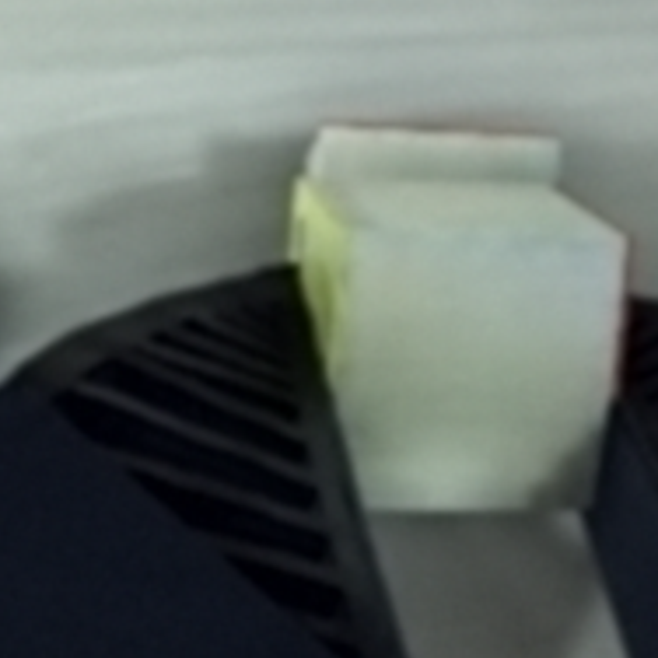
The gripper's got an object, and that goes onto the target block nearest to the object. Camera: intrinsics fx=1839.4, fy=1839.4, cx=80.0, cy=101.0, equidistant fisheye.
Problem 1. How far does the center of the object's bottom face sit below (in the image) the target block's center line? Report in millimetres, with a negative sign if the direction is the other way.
6.6

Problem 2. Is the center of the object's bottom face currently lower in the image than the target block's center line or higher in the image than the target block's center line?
lower

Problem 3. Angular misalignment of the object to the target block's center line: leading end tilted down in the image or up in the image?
up

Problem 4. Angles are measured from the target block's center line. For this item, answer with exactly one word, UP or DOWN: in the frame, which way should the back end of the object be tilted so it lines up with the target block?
UP

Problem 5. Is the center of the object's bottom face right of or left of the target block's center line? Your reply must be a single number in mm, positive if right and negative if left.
-3.2

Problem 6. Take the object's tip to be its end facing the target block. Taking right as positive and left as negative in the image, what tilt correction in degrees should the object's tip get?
5°

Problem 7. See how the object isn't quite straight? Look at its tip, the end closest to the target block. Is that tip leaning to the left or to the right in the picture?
Left

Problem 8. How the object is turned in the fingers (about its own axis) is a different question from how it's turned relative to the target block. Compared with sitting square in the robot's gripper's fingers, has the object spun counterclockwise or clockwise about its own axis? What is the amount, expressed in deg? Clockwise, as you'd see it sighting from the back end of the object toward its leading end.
0 degrees
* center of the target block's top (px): (437, 251)
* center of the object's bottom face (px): (417, 304)
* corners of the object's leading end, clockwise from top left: (296, 176), (553, 184), (530, 426), (279, 423)
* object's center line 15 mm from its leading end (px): (447, 339)
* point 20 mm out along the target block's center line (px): (460, 236)
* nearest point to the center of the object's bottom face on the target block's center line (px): (444, 246)
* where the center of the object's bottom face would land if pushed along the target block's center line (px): (411, 307)
